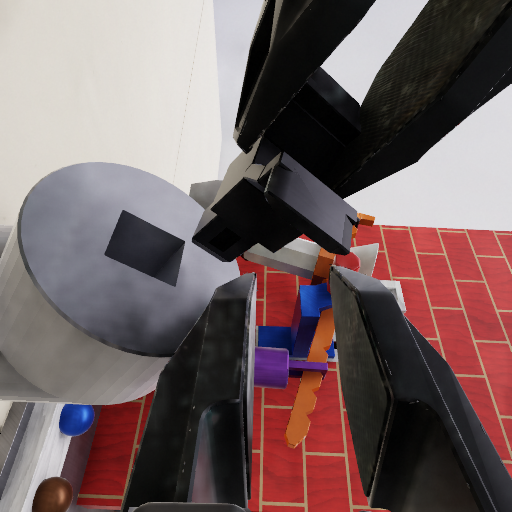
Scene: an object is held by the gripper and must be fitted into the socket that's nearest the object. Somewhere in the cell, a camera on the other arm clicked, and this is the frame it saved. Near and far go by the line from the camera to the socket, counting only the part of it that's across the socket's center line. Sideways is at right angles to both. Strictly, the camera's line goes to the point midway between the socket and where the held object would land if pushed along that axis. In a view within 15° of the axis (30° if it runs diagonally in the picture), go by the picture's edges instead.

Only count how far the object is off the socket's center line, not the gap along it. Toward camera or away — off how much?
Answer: 6.6 mm away from the camera.

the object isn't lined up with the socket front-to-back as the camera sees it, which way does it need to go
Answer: forward, toward the camera

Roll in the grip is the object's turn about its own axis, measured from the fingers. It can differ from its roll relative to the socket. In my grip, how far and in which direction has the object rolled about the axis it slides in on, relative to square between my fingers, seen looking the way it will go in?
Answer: 7° clockwise

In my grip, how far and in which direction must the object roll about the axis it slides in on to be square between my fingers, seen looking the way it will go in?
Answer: 7° counterclockwise

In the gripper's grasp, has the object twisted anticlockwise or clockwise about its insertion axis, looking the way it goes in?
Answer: Clockwise

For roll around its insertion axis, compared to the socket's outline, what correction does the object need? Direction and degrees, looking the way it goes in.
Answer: Counterclockwise 6°

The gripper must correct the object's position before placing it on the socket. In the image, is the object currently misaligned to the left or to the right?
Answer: To the right

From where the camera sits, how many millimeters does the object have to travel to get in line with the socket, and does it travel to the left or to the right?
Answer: 11.5 mm, to the left

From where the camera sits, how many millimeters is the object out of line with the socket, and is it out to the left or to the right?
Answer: 11.5 mm, to the right

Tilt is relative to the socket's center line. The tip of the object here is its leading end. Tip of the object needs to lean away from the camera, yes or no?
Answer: No

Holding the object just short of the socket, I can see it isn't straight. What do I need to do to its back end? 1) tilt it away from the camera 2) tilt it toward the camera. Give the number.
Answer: 1
